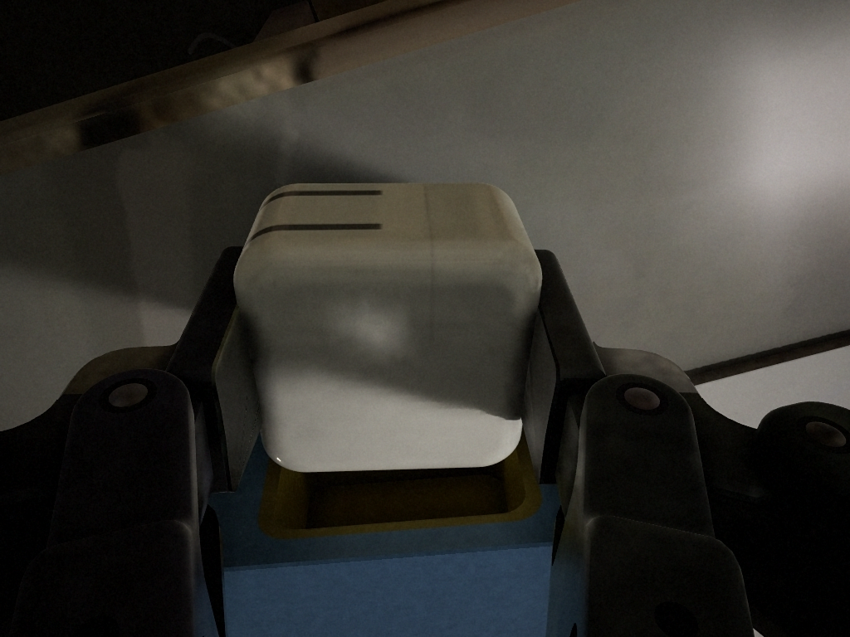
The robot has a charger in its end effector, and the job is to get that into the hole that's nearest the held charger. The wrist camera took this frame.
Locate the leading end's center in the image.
(392, 424)
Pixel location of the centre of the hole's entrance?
(398, 456)
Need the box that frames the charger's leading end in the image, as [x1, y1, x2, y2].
[281, 379, 504, 479]
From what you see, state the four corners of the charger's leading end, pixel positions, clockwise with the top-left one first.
(298, 384), (484, 379), (504, 472), (281, 479)
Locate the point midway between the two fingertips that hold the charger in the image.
(391, 291)
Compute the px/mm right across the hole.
5.0
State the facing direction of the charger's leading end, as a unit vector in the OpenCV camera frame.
[-0.01, 0.83, 0.55]
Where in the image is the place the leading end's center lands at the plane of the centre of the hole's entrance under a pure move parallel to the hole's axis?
(396, 455)
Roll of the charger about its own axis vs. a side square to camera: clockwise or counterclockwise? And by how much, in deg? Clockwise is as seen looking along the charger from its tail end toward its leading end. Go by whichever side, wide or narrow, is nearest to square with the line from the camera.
Clockwise, 0.2°
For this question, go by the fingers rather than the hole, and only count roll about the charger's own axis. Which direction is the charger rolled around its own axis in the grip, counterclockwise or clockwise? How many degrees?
Counterclockwise, 0.5°
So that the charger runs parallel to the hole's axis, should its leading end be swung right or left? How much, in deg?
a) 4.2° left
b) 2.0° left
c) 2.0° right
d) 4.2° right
d
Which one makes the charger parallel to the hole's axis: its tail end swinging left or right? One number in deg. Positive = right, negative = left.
-4.2
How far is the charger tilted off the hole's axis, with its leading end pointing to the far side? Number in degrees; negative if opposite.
-2.8
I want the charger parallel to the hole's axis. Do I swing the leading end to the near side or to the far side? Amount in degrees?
Far side, 2.8°
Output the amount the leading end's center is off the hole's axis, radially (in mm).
0.5 mm
